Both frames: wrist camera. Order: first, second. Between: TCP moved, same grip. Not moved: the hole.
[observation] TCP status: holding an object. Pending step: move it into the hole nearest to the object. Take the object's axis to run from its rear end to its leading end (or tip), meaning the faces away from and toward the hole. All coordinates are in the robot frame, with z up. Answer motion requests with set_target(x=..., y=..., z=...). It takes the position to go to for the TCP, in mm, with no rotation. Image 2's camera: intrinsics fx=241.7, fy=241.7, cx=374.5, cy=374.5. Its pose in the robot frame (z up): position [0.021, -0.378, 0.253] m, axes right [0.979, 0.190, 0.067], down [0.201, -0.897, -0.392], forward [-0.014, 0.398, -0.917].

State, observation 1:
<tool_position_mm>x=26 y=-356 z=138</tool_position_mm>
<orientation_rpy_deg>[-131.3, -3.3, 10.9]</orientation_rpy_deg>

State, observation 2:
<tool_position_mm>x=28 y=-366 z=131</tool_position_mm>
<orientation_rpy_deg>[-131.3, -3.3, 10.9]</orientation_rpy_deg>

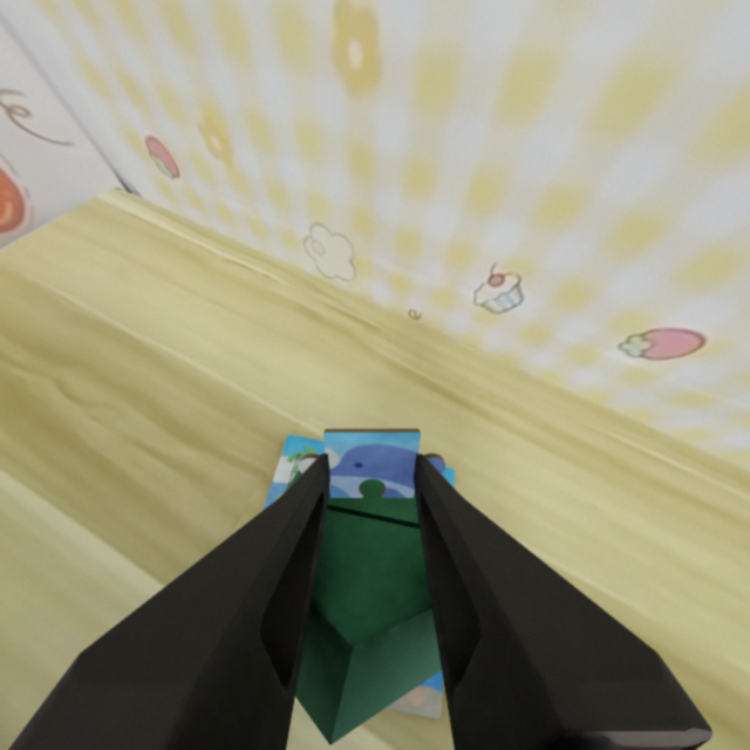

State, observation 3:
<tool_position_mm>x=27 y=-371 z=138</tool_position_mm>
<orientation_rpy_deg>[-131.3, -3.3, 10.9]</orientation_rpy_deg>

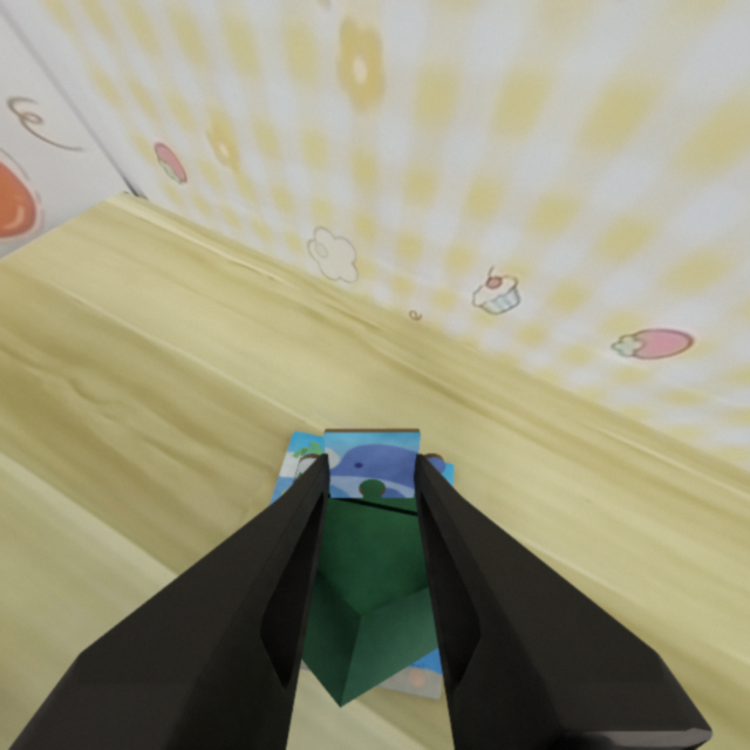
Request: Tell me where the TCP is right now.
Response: x=27 y=-371 z=138
